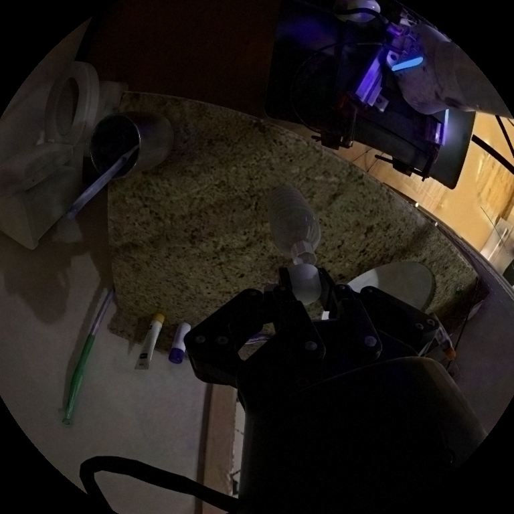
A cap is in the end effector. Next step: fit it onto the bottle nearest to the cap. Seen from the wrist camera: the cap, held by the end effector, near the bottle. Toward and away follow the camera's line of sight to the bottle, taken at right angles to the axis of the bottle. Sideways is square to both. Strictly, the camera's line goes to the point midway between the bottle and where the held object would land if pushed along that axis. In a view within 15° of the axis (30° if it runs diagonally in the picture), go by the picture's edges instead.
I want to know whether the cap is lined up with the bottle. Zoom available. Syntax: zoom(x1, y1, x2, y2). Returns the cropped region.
zoom(250, 210, 350, 310)
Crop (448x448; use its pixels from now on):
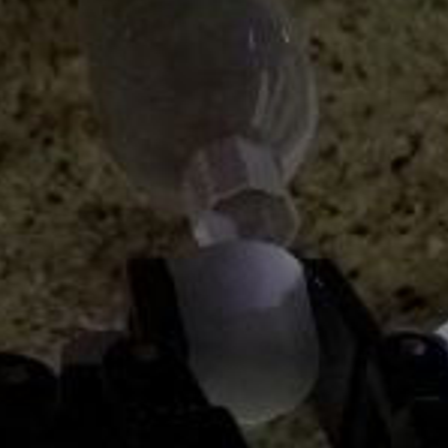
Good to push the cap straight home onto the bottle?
No. Swing the cap's tail end 4° right and 8° to the near side, pivoting on its leading end. Shift the cap 6.6 mm right and 3.8 mm to the far side. Then slide it straight on.
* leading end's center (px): (231, 290)
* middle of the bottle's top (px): (248, 228)
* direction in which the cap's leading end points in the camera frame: [0.02, -0.70, 0.71]
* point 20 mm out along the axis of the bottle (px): (267, 290)
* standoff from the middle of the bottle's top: 21.5 mm
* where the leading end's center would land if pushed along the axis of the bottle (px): (213, 223)
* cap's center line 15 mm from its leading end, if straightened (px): (245, 346)
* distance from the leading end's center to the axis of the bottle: 7.6 mm
